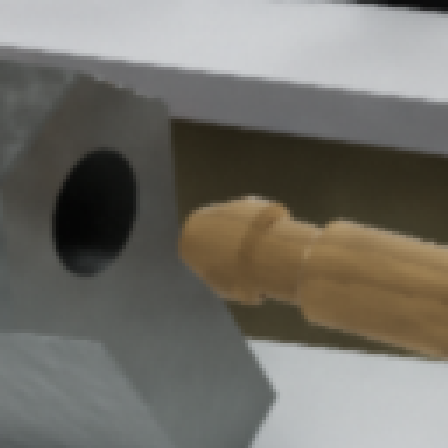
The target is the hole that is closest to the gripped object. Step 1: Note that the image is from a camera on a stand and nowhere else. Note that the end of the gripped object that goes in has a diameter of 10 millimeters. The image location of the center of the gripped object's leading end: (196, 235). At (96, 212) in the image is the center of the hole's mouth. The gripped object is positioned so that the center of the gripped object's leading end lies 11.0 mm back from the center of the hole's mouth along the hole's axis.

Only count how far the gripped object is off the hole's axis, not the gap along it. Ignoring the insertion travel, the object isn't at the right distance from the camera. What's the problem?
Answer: It's too far from the camera.

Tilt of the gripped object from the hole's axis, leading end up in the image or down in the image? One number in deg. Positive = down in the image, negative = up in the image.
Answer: -5

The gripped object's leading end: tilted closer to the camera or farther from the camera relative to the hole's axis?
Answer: Closer

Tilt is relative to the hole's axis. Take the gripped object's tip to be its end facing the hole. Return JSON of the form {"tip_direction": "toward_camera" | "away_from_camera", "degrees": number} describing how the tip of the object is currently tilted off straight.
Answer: {"tip_direction": "toward_camera", "degrees": 3}
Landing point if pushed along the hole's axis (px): (100, 219)
